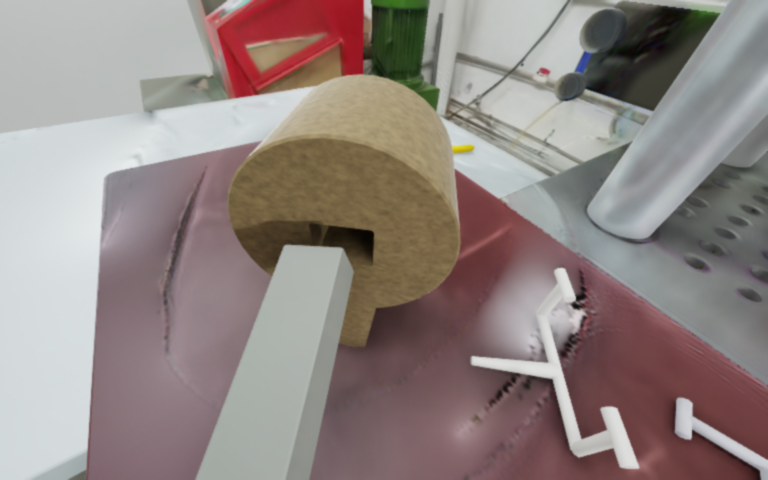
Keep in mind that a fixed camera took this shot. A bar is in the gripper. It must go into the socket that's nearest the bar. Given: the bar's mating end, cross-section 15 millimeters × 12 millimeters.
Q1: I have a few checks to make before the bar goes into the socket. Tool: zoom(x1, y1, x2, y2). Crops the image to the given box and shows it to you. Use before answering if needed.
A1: zoom(140, 130, 490, 480)
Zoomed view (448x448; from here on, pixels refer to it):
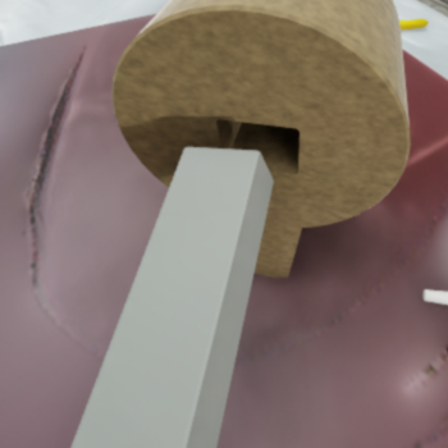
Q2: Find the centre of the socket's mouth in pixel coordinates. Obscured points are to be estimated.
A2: (259, 148)
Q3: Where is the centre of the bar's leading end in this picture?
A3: (231, 163)
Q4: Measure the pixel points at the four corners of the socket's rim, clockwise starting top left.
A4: (215, 118), (299, 129), (298, 174), (224, 165)
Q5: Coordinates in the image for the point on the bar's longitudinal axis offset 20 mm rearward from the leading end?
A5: (201, 267)
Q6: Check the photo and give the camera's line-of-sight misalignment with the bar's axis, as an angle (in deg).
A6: 63.9
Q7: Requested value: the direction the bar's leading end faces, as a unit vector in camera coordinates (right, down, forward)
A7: [0.14, -0.84, 0.53]
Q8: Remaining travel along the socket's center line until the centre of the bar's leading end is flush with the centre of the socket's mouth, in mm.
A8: 8.0 mm
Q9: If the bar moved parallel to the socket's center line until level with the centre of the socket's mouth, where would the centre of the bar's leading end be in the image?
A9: (242, 135)
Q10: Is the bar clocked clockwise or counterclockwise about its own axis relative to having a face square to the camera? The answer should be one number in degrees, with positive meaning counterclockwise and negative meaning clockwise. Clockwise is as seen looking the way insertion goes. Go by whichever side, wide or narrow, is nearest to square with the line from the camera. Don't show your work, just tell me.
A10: 25.2
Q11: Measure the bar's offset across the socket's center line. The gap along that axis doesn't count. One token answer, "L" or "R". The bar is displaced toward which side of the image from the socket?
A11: L
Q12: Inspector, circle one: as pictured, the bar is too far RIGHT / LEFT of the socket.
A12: Left
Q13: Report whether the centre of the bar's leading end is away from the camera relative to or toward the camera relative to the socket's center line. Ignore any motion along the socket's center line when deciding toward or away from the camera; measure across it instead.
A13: toward
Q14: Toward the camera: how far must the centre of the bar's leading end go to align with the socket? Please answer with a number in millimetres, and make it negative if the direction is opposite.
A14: -2.2
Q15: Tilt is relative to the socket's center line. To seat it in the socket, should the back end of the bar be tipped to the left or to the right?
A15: left
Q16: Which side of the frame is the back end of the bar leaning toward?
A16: Right
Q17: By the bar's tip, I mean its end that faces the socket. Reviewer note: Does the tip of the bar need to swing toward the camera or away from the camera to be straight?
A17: The tip needs to swing 12.4° away from the camera.
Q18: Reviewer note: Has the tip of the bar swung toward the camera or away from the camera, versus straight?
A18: The tip has swung 12.4° toward the camera.
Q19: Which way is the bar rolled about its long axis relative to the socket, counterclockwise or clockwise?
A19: counterclockwise
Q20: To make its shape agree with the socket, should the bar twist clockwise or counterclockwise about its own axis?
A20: clockwise
